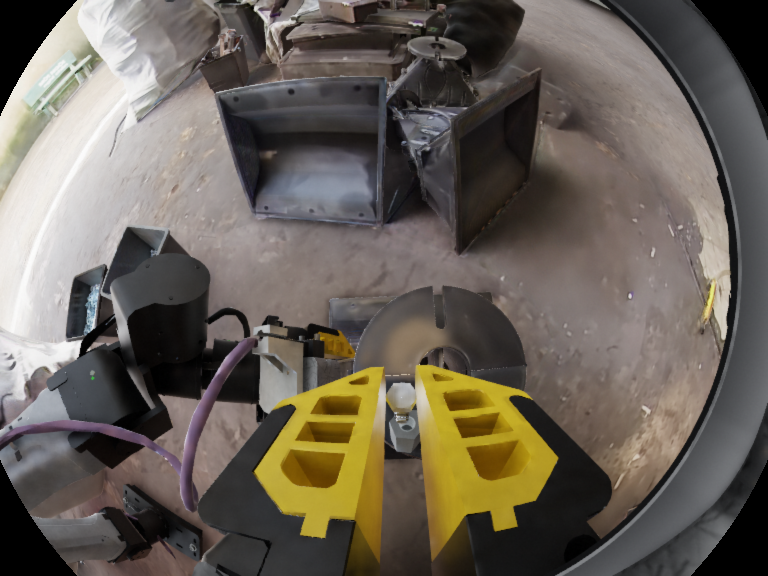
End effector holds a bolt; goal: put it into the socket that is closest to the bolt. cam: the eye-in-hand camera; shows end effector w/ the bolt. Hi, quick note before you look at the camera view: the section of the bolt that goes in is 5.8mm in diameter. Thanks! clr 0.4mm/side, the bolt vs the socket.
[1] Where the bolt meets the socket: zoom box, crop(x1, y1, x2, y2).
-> crop(350, 370, 450, 470)
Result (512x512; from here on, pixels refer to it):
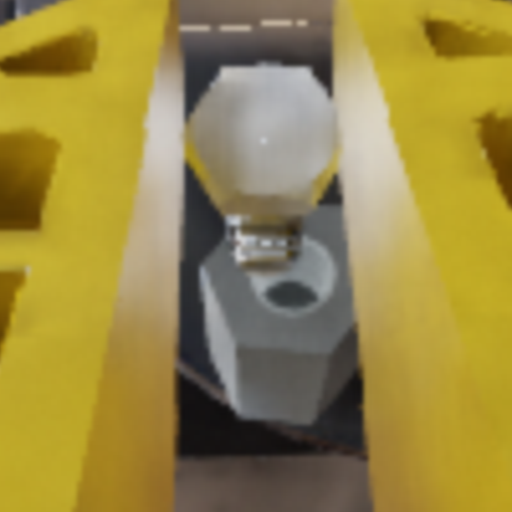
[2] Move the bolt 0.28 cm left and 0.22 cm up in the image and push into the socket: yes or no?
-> No. That move goes the wrong way. Tilt the bolt's tail end 3° down in the image, pivoting on its leading end. Move the bolt 0.28 cm right and 0.22 cm up in the image. Then push it straight in.
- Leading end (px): (264, 246)
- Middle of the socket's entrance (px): (293, 275)
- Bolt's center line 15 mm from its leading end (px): (265, 178)
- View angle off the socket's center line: 15°
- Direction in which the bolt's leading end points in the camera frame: [0.05, 0.71, 0.70]
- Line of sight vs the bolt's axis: 19°
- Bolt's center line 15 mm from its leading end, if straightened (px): (267, 188)
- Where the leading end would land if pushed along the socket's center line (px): (262, 298)
